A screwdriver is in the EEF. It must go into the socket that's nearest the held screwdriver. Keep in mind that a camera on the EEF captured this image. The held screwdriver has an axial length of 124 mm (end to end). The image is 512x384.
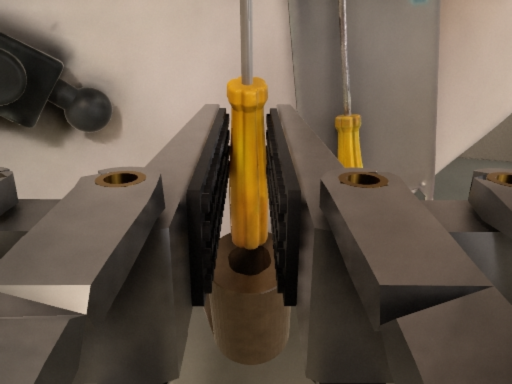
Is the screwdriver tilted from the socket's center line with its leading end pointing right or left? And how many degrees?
0°

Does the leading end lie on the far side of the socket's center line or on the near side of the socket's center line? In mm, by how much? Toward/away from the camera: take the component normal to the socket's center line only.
far side, 4 mm

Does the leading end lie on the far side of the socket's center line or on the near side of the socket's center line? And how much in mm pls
far side, 4 mm
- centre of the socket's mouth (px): (249,258)
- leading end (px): (249,239)
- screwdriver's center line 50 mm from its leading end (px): (247,110)
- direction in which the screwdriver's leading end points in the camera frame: [0.00, 0.79, 0.62]
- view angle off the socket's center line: 43°
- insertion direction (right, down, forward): [0.01, 0.78, 0.62]
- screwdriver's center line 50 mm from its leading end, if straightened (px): (245,111)
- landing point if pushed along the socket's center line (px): (249,251)
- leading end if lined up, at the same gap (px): (249,247)
